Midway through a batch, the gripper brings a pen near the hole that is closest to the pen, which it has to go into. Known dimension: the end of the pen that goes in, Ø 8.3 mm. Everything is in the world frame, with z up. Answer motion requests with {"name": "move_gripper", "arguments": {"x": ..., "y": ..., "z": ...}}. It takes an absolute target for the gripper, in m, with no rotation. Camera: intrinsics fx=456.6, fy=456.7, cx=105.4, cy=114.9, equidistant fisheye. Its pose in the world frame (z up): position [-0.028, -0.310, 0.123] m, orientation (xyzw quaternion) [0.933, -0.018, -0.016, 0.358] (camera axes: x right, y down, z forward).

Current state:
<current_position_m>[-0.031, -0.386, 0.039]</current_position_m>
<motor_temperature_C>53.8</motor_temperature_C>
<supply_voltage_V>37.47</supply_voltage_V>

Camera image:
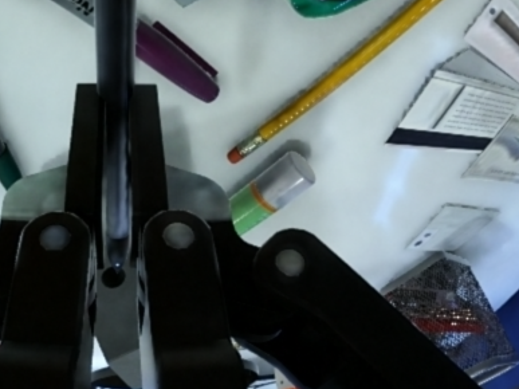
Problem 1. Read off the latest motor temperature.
53.8 C
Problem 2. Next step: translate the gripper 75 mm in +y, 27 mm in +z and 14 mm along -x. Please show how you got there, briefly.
Now at [-0.031, -0.386, 0.039]
Move by [-0.014, 0.075, 0.027]
x: -0.031 - 0.014 = -0.045
y: -0.386 + 0.075 = -0.311
z: 0.039 + 0.027 = 0.066
Answer: {"name": "move_gripper", "arguments": {"x": -0.045, "y": -0.311, "z": 0.066}}
